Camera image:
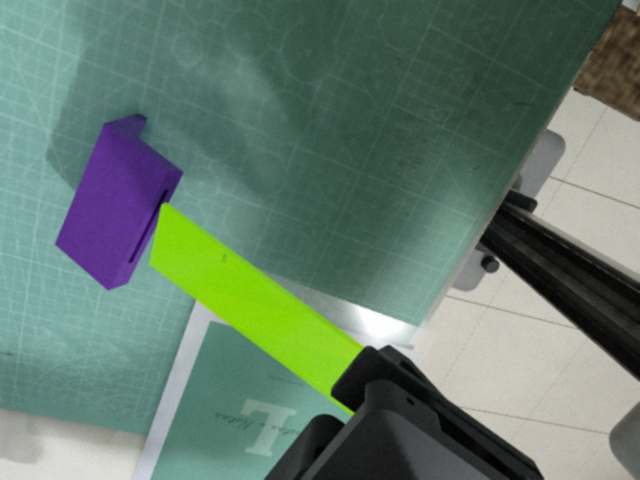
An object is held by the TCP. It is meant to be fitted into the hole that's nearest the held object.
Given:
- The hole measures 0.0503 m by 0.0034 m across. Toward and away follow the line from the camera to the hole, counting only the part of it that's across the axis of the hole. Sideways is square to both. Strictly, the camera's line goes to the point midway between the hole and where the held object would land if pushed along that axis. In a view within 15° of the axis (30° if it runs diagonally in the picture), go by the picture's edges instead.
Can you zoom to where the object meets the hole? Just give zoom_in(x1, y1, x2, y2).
zoom_in(30, 130, 380, 480)
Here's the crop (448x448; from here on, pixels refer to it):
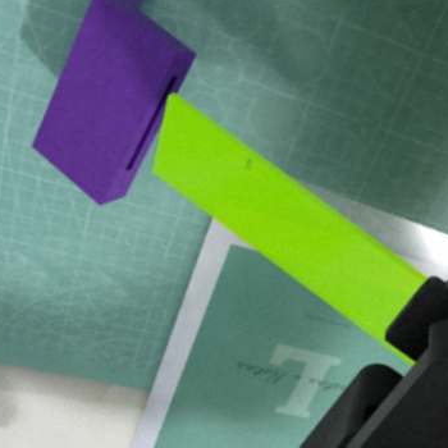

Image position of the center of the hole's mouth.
(150, 124)

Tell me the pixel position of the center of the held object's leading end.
(161, 134)

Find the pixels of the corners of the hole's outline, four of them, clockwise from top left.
(172, 76), (177, 76), (131, 169), (125, 170)

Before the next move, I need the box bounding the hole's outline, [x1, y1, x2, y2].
[125, 76, 177, 170]

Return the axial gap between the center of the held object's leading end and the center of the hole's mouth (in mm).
7 mm

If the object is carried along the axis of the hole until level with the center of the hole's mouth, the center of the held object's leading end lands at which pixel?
(150, 125)

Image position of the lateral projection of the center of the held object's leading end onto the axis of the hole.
(162, 134)

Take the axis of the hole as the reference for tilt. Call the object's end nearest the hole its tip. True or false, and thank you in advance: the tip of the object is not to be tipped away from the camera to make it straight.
False

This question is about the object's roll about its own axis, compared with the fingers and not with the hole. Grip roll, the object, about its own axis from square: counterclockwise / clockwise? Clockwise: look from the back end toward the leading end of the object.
Counterclockwise

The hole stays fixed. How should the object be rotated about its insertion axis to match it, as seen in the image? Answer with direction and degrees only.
clockwise 22 degrees

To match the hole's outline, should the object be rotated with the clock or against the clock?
with

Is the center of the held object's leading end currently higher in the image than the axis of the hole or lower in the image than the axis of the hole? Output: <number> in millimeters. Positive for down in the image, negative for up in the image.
0

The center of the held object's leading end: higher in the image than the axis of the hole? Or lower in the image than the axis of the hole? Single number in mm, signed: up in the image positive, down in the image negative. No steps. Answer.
0
